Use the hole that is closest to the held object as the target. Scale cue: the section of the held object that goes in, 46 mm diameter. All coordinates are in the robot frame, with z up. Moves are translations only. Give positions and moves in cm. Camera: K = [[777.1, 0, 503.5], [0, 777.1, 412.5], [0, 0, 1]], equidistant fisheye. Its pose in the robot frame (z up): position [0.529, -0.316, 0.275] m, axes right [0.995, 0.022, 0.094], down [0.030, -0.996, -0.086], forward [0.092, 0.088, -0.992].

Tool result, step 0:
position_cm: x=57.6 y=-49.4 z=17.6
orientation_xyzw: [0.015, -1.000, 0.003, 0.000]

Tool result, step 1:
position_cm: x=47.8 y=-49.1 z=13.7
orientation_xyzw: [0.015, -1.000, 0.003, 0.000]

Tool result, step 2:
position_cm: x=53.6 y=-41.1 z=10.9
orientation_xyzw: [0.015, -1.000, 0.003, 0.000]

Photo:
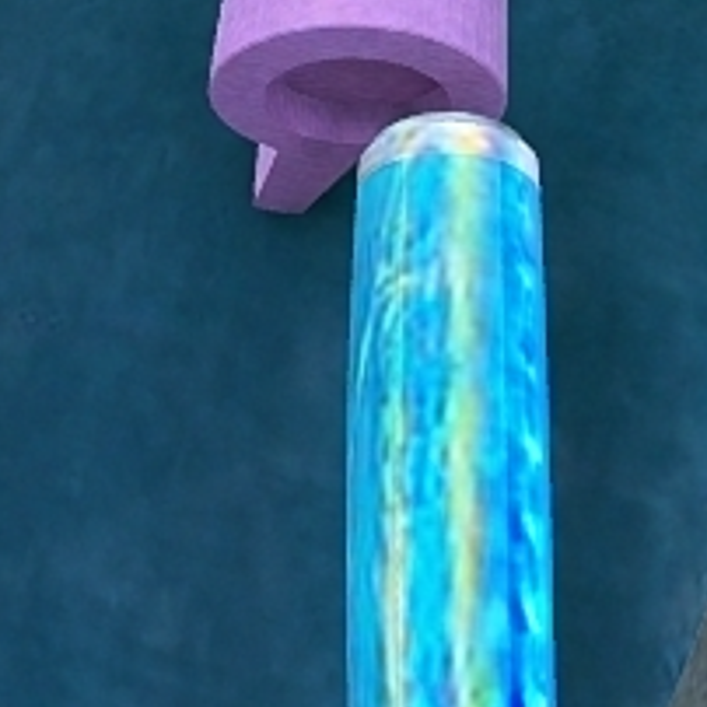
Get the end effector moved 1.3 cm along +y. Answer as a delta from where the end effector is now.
x=0.0 y=1.3 z=0.0

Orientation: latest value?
[0.015, -1.000, 0.003, 0.000]
